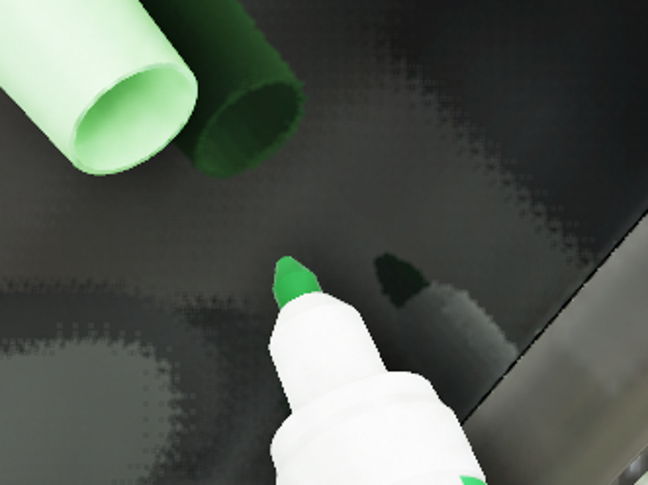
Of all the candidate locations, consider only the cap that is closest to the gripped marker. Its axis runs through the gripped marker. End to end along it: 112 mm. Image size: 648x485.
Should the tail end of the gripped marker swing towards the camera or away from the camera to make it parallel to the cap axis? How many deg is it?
8° away

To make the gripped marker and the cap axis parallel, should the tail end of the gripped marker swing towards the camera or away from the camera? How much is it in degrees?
8° away

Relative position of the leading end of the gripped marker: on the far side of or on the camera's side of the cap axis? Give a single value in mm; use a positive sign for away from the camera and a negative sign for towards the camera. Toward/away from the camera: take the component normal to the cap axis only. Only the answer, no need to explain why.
-0.1

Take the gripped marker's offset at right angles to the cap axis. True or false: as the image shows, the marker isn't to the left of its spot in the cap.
True

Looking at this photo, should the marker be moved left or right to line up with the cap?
It should be moved left.

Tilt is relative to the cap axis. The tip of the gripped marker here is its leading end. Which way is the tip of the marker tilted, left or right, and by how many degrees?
Right, 14 degrees

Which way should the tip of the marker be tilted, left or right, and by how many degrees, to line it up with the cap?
Left, 14 degrees
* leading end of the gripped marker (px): (284, 260)
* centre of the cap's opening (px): (134, 119)
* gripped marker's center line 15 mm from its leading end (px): (337, 385)
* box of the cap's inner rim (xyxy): [75, 67, 192, 169]
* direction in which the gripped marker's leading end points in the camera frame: [-0.40, -0.75, 0.52]
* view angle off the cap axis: 56°
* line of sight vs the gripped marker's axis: 57°
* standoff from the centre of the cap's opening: 23.8 mm
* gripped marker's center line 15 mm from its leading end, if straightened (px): (376, 370)
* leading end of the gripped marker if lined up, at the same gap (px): (265, 277)
